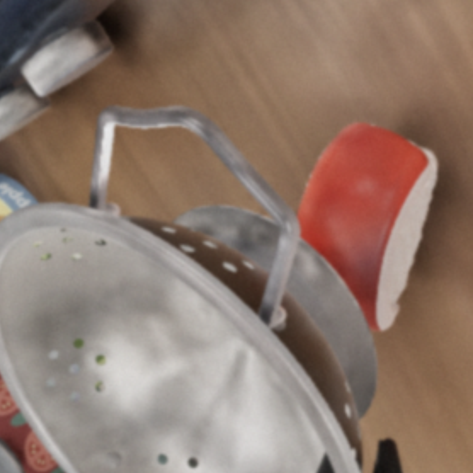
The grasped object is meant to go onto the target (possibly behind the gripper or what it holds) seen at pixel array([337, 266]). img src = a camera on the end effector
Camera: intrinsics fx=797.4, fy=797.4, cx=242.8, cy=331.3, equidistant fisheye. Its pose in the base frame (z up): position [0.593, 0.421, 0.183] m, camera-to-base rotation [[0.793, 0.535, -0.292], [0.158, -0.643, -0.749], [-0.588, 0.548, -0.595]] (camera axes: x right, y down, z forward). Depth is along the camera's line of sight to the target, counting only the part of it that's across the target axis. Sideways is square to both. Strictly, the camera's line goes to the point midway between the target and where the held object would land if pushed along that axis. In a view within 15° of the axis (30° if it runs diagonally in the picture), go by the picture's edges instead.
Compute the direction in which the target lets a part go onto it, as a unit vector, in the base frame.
[0.00, 0.00, -1.00]

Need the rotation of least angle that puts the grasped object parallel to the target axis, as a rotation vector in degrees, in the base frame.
[0, 0, 0]

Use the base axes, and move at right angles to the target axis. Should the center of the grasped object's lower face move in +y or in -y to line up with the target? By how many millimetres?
5.2 mm -y

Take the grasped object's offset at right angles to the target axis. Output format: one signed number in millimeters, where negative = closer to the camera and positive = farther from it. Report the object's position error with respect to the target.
-4.6

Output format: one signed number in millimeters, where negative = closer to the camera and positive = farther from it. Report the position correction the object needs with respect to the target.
4.6

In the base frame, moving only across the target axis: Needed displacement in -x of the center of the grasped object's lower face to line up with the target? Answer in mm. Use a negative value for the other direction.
-0.7
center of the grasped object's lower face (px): (259, 326)
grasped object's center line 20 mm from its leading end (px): (203, 379)
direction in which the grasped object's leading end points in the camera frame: [0.59, -0.55, 0.59]
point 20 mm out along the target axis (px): (294, 308)
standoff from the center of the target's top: 35.1 mm
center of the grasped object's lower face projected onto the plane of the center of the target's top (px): (340, 250)
